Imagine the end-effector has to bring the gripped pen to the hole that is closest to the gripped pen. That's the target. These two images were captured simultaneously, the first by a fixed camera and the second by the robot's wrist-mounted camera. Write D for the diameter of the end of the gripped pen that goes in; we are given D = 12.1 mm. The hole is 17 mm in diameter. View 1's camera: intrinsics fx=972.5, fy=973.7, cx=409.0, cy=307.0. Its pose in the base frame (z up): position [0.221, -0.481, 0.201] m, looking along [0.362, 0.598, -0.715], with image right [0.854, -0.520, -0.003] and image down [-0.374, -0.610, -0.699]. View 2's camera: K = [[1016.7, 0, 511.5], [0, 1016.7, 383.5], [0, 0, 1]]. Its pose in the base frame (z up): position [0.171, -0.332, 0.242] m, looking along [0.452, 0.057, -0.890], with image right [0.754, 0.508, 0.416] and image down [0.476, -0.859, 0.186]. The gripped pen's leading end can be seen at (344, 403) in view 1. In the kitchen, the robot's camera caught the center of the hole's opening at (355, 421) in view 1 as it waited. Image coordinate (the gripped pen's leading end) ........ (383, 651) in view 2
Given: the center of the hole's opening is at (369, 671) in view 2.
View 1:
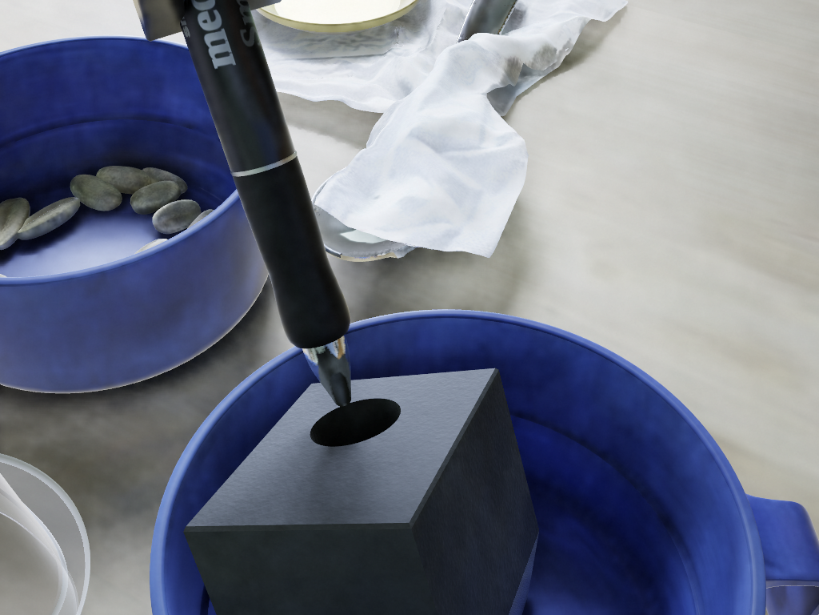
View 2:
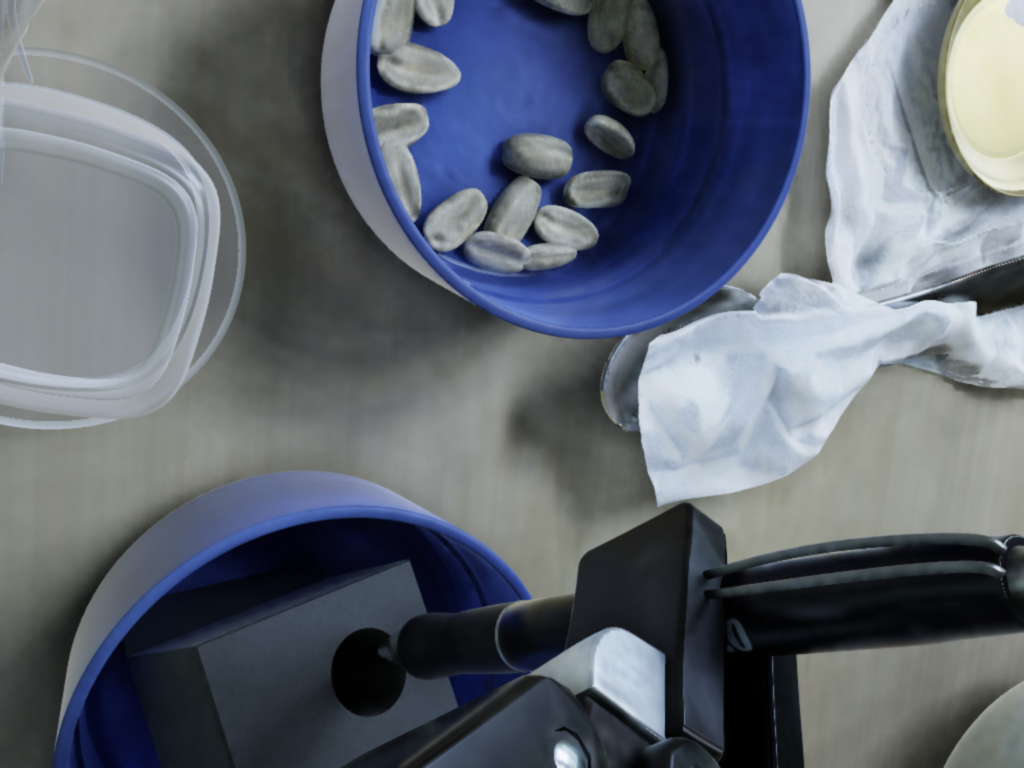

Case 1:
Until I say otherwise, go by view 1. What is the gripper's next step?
Shift the gripped pen 4.1 mm nearer to the camera. Then slide it straight in.
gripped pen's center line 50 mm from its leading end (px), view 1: (257, 142)
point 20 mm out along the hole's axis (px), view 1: (323, 321)
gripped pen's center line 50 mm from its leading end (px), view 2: (537, 634)
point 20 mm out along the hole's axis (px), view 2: (424, 667)
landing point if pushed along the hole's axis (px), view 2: (377, 651)
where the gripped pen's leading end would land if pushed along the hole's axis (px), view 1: (347, 414)
